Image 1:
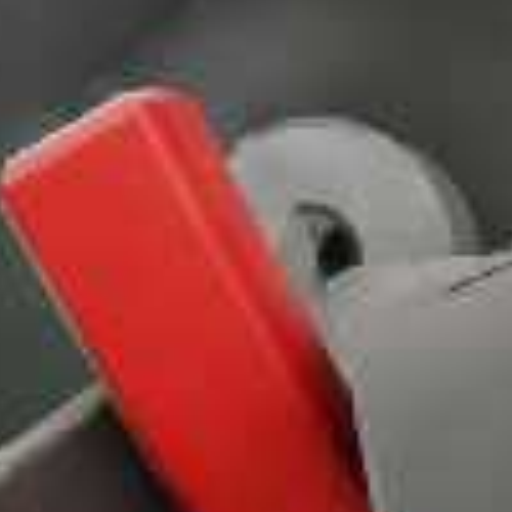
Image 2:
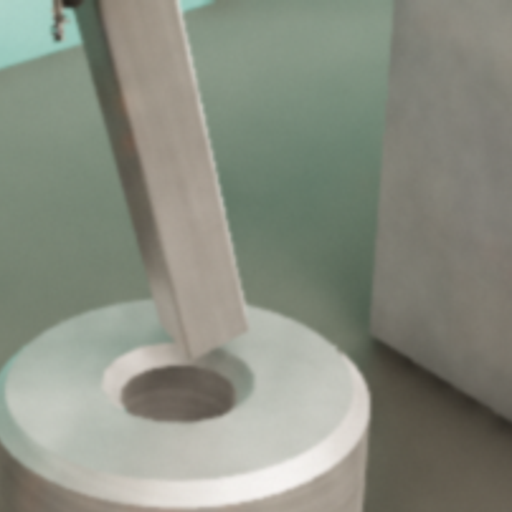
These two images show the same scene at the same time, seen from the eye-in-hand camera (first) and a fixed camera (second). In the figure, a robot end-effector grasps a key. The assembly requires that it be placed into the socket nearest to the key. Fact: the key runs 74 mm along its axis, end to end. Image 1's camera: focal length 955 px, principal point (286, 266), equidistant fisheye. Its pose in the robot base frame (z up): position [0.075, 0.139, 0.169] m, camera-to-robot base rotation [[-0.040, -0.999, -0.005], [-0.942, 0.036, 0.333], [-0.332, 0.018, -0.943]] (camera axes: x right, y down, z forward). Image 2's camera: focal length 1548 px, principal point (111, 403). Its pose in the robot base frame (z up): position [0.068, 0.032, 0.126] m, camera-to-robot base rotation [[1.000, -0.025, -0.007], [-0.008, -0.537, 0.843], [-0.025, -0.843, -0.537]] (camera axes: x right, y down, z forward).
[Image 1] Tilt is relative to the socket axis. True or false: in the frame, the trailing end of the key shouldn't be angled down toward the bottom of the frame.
True
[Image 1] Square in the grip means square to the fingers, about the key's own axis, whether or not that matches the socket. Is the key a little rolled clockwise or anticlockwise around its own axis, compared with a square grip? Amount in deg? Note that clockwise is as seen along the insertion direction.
2° anticlockwise
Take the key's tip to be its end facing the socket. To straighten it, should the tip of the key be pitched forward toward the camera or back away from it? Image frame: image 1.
The tip should be pitched forward toward the camera.
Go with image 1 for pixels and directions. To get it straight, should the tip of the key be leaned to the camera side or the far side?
Lean it 16° to the camera side.
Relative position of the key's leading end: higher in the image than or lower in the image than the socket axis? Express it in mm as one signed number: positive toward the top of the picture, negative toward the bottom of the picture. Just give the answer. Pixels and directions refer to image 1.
3
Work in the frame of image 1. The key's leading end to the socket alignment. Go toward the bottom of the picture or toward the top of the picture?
down
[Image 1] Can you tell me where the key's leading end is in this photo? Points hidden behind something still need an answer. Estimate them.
(282, 239)
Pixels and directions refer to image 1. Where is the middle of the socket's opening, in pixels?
(306, 259)
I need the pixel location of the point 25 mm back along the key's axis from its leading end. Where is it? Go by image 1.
(269, 275)
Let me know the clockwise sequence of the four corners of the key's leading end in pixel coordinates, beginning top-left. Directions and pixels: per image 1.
(244, 227), (293, 202), (319, 250), (270, 275)
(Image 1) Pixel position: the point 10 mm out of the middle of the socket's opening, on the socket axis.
(284, 260)
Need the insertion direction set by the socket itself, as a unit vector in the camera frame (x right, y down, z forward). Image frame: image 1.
[0.33, -0.02, 0.94]
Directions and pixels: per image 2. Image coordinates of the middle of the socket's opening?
(178, 381)
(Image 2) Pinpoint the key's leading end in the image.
(205, 328)
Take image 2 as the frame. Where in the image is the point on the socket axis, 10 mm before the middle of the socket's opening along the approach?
(178, 305)
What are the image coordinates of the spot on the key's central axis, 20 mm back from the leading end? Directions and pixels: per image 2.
(172, 198)
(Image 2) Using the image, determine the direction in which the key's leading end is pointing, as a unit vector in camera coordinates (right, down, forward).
[0.21, 0.65, 0.73]
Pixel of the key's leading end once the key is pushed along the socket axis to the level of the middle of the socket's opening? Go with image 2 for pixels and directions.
(204, 373)
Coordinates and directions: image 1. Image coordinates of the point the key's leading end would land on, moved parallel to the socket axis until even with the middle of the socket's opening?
(295, 239)
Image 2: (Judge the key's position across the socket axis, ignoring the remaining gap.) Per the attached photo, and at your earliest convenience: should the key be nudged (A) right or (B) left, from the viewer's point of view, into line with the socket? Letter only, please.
B
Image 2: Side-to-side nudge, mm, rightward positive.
-3 mm
